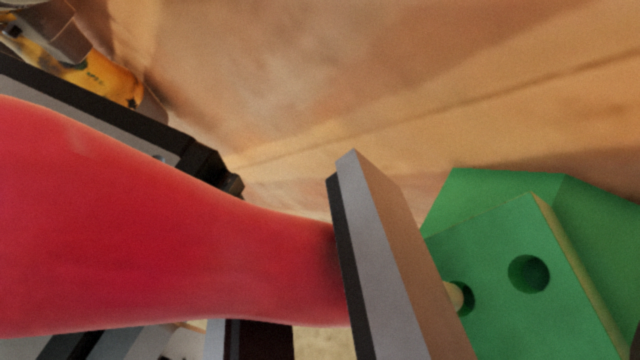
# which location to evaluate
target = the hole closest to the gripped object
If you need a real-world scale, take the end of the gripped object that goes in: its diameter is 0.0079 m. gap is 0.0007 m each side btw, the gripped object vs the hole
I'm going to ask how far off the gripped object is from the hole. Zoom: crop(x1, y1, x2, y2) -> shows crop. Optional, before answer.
crop(410, 250, 510, 350)
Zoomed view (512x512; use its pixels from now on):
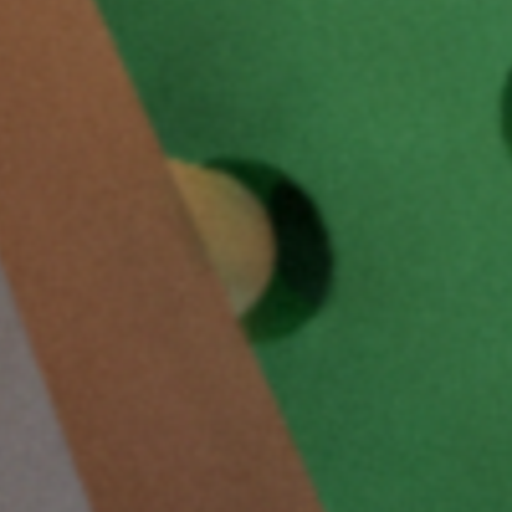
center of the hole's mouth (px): (240, 250)
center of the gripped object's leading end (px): (203, 246)
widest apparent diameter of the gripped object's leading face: 157 px
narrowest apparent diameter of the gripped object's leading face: 142 px
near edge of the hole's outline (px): (330, 236)
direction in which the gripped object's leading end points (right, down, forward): [0.64, 0.28, 0.72]
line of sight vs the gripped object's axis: 23.3 degrees

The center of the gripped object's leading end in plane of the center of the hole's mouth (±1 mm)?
yes
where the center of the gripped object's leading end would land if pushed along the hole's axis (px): (208, 245)

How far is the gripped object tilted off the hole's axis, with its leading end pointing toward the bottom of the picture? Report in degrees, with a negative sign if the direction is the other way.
7.5

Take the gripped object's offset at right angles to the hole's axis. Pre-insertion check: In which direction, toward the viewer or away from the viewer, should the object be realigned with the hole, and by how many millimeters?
Toward the viewer, 2 mm

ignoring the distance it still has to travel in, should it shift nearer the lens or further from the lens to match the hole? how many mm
nearer the lens, 2 mm

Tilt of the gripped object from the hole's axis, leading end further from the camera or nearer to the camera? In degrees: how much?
nearer, 2.1 degrees
